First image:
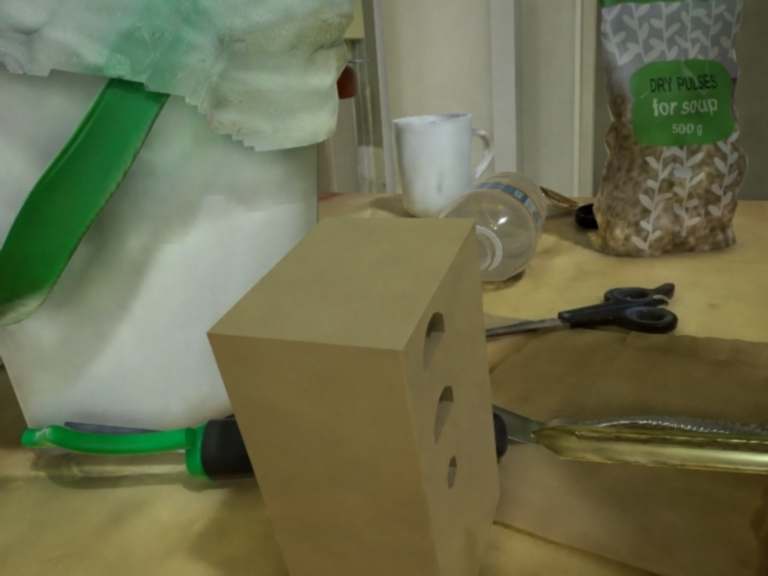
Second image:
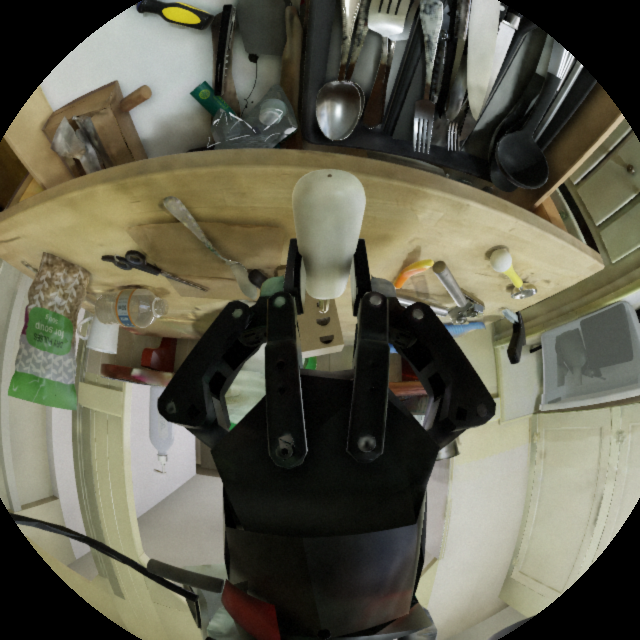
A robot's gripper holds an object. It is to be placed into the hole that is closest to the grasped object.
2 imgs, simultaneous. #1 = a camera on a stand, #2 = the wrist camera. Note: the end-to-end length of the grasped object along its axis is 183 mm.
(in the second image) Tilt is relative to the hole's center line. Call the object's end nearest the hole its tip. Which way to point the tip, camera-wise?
Toward the camera.
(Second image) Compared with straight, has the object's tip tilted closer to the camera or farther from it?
Farther from the camera.
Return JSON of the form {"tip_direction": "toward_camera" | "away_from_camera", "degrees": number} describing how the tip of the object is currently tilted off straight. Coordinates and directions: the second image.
{"tip_direction": "away_from_camera", "degrees": 3}
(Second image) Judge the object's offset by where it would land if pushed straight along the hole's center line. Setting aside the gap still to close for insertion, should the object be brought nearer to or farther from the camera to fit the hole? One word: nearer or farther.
nearer
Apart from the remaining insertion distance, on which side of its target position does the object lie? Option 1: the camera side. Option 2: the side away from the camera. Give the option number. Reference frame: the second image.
2
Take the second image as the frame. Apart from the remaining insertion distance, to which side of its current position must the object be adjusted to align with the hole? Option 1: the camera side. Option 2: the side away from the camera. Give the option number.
1
